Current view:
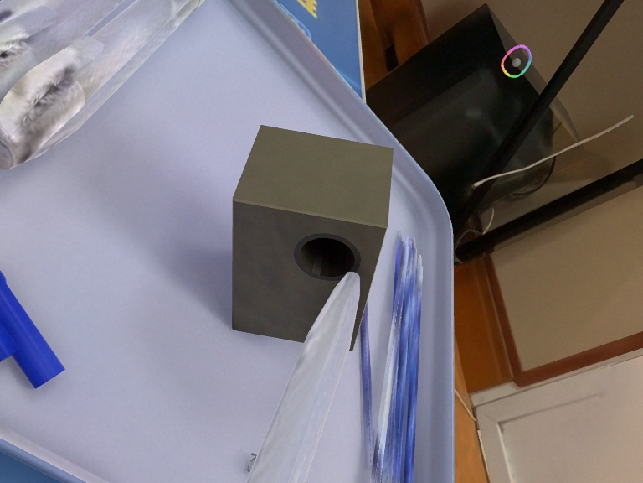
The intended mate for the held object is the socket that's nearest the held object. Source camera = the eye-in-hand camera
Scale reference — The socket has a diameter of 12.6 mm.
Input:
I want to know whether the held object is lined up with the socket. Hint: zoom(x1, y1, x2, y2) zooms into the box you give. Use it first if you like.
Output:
zoom(230, 190, 440, 400)
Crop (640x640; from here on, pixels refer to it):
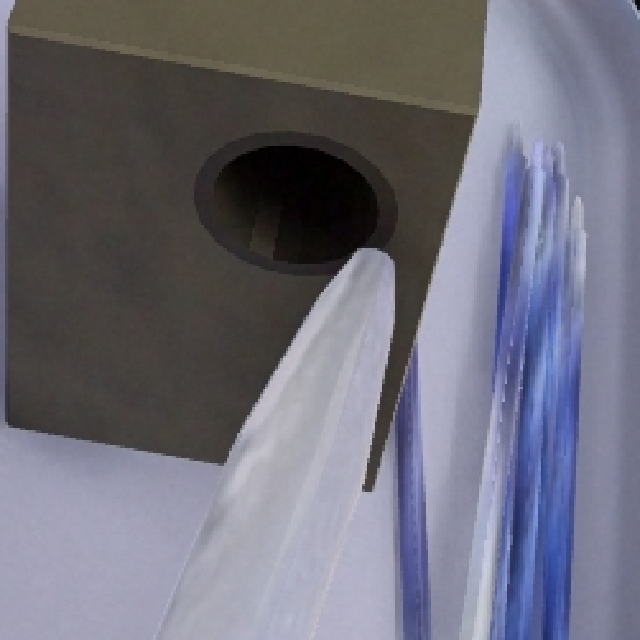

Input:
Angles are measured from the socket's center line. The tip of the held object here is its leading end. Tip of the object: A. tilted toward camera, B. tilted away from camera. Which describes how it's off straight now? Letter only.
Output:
A

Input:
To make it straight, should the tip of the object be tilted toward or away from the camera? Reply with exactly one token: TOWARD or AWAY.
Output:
AWAY

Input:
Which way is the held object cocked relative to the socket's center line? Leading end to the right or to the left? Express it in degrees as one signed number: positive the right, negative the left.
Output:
11

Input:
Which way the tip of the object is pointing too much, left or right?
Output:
It points too much to the right.

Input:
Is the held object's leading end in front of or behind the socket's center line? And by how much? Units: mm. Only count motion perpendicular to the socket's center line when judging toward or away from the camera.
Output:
3.9 mm behind

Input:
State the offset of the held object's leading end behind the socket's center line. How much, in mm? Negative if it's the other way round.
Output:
3.9

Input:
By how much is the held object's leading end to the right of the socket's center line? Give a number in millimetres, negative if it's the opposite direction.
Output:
6.5

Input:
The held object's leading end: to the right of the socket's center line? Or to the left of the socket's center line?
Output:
Right

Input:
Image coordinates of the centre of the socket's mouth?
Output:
[295, 206]

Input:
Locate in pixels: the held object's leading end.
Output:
[374, 261]

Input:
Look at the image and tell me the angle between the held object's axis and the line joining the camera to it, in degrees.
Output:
55

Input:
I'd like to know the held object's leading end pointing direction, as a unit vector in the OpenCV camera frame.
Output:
[0.32, -0.73, 0.60]

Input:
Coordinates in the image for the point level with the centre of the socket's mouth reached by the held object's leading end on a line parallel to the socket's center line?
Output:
[375, 254]

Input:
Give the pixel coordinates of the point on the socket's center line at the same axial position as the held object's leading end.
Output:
[293, 213]

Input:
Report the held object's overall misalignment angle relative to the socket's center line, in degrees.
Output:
13
